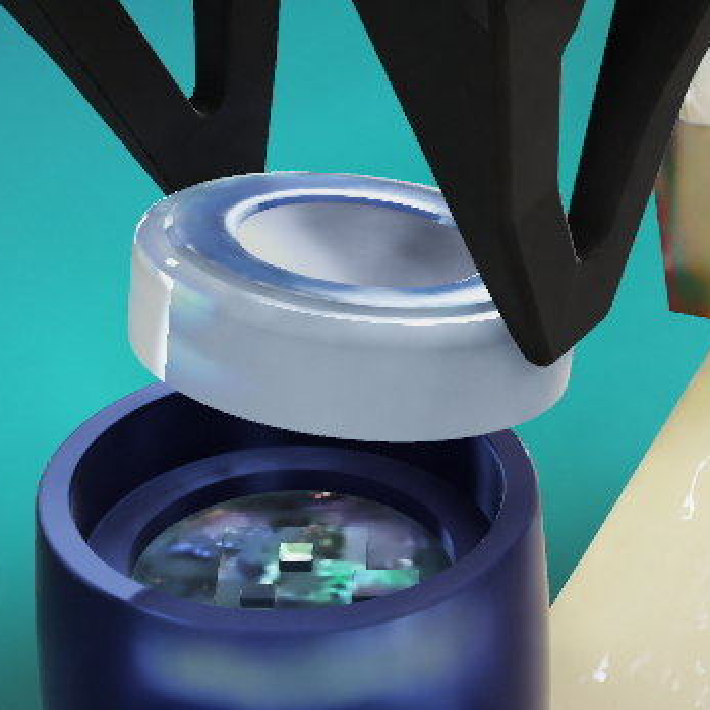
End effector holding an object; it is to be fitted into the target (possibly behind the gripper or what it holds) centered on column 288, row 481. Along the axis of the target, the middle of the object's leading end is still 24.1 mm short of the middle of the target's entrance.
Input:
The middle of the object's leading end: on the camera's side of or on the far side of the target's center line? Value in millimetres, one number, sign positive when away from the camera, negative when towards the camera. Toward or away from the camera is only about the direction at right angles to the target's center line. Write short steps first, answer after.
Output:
Leading end at (349, 345), target at (288, 481)
Gap along the axis ≈ 24.1 mm
Pushed straight in, it lands at (353, 493)
Its miss has a component of 14.9 px towards the camera
Scale that way ≈ 3.84 px/mm
Offset = 14.9 / 3.84 = 3.9 mm
Answer: -3.9

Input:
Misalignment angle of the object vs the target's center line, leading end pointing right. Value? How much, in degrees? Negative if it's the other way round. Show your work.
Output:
Leading end at (349, 345)
10 mm back along its center line: (357, 276)
If it were straight, that would be at (348, 279)
The difference has a component of 9.5 px right
At about 7.52 px/mm, that's 9.5 / 7.52 = 1.3 mm
Its tail end leans asin(1.3 / 10) = 7° that way, so its leading end points left
Answer: -7

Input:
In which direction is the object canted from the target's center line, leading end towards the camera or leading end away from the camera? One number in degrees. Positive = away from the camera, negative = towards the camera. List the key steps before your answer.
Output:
Leading end at (349, 345)
10 mm back along its center line: (357, 276)
If it were straight, that would be at (348, 279)
The difference has a component of 4.1 px away from the camera
At about 3.53 px/mm, that's 4.1 / 3.53 = 1.2 mm
Its tail end leans asin(1.2 / 10) = 7° that way, so its leading end points towards the camera
Answer: -7

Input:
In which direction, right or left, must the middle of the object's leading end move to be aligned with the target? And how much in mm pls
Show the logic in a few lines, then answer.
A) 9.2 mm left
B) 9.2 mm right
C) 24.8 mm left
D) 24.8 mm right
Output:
Leading end at (349, 345), target at (288, 481)
Gap along the axis ≈ 24.1 mm
Pushed straight in, it lands at (353, 493)
Its miss has a component of 64.5 px right
Scale that way ≈ 7.02 px/mm
Offset = 64.5 / 7.02 = 9.2 mm
Answer: A
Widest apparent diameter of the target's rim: 434 px
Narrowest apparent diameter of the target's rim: 236 px
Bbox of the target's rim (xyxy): [70, 372, 504, 609]
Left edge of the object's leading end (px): (127, 325)
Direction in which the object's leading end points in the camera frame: [-0.12, 0.87, 0.47]
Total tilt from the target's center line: 10 deg
